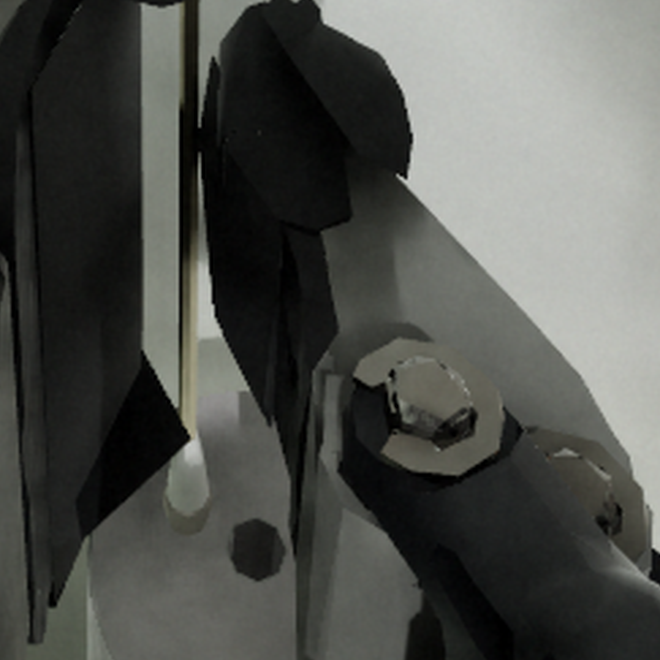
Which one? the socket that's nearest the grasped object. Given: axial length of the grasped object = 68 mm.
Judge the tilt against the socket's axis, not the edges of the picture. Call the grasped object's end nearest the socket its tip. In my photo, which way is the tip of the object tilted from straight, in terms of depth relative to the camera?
Toward the camera
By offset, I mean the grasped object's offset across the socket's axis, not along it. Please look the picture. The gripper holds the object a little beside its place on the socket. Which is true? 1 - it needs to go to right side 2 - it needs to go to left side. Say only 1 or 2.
1
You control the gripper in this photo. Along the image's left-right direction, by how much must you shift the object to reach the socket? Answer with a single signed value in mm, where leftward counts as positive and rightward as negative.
-8.2 mm
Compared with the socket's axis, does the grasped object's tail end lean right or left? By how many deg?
Left, 4°
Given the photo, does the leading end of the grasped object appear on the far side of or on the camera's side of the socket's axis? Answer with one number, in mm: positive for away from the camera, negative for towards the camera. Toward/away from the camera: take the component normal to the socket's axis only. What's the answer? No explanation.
-1.6
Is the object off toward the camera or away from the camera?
toward the camera
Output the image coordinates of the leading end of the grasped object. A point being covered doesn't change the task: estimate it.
(187, 528)
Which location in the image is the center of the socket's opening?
(256, 549)
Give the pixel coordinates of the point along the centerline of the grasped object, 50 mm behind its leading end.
(189, 141)
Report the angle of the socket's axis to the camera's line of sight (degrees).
28°
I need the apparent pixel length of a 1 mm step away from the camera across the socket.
9.1
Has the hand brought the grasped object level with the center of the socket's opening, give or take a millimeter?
No
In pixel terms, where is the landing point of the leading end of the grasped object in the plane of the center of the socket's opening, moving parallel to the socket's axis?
(185, 551)
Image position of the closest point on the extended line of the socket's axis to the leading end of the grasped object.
(259, 525)
